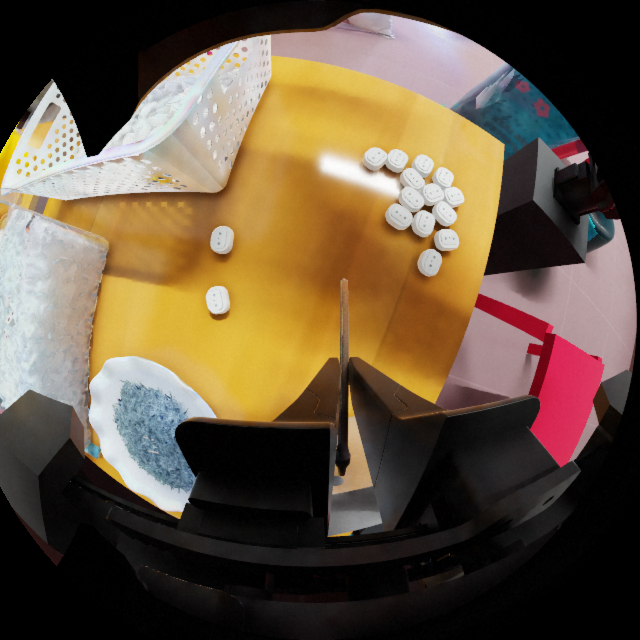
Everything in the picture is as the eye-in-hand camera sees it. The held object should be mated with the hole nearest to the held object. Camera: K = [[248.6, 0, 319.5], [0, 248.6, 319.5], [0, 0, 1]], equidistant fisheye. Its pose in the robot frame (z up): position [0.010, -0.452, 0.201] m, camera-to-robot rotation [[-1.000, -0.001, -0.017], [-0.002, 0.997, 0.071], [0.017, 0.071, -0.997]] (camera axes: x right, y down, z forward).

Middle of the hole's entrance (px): x=335, y=480
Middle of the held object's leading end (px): x=341, y=473
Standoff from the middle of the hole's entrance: 0.0029 m
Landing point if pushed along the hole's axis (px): x=341, y=477
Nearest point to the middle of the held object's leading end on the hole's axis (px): x=335, y=477
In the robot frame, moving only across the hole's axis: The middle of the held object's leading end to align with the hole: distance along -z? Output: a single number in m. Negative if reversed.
-0.0028
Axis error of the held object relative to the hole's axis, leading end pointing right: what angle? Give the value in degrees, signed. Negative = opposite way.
+1
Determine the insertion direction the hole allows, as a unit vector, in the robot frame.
[0.00, 1.00, 0.00]
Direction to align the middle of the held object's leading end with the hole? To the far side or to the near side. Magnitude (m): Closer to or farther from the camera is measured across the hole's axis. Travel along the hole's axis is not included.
Near side, 0.0032 m
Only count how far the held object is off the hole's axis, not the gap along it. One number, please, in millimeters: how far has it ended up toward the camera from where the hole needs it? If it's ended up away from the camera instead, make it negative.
-3.2 mm
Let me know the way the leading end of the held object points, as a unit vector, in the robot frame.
[-0.03, 0.99, -0.14]
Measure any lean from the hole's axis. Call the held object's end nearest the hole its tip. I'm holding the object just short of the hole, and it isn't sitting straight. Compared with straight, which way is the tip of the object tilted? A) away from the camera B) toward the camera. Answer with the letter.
A
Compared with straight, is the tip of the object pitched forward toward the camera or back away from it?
The tip is pitched back away from the camera.
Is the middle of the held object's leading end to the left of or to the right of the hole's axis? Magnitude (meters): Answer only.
Right, 0.0035 m
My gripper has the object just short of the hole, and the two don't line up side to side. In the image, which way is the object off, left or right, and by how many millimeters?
Right, 3.5 mm
